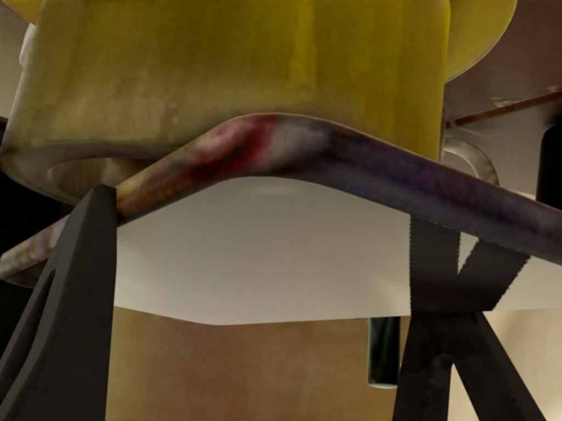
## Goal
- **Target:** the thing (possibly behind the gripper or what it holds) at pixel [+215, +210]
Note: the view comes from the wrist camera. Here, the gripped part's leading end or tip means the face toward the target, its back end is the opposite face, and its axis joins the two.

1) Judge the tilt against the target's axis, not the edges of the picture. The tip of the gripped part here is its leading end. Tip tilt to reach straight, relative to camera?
5° toward the camera.
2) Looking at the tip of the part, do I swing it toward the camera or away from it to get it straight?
Toward
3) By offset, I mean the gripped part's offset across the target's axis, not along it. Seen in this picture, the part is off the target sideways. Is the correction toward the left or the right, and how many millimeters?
Toward the left, 6 mm
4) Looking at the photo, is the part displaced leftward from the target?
No
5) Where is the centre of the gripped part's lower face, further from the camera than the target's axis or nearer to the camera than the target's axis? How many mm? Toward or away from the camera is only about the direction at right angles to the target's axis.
Further, 6 mm
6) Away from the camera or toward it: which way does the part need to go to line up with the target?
toward
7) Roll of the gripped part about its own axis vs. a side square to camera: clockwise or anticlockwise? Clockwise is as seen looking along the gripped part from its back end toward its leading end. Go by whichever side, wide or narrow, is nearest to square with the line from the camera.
Clockwise
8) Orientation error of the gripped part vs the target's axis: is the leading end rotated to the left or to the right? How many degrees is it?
0°
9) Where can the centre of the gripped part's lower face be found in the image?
[234, 254]
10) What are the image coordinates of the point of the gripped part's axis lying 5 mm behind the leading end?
[230, 275]
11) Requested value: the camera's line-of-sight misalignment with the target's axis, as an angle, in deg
79°
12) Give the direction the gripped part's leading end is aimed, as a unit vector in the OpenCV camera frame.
[0.14, -0.95, 0.29]
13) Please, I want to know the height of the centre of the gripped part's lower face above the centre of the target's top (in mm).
8 mm
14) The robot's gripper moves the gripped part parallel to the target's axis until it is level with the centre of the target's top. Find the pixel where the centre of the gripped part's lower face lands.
[240, 219]
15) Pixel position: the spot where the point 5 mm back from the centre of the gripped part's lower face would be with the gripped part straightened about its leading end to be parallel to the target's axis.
[230, 275]
